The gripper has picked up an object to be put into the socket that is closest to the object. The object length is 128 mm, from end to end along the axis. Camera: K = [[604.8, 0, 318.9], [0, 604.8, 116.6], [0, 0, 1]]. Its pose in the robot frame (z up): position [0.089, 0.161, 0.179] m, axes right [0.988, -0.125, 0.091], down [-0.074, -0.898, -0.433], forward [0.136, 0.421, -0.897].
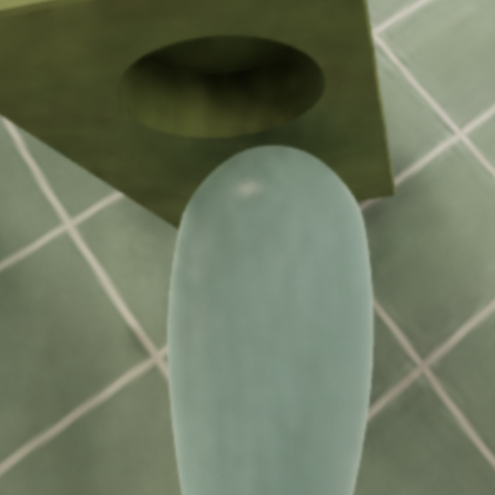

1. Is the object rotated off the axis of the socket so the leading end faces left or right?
right

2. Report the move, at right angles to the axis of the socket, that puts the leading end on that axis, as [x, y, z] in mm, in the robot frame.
[-8.0, 0.1, 14.9]

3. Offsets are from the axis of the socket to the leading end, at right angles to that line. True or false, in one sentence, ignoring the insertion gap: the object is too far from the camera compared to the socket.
True, it is too far from the camera.

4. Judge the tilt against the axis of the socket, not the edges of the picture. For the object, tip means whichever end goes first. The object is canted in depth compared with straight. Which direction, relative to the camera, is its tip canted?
Toward the camera

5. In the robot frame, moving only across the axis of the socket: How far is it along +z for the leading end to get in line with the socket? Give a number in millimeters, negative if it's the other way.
15

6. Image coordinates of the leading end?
(274, 149)

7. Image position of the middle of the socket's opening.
(221, 94)

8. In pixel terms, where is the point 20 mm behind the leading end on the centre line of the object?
(271, 270)

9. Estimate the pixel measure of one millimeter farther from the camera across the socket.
3.2

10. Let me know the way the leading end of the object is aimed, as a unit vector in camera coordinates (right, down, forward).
[0.00, -0.94, 0.34]

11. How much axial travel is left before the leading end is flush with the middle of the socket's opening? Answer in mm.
3 mm

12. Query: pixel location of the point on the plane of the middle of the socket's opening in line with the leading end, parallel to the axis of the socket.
(273, 132)

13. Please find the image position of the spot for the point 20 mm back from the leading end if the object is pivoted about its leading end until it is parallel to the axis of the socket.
(285, 268)

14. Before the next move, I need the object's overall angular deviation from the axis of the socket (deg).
8.5
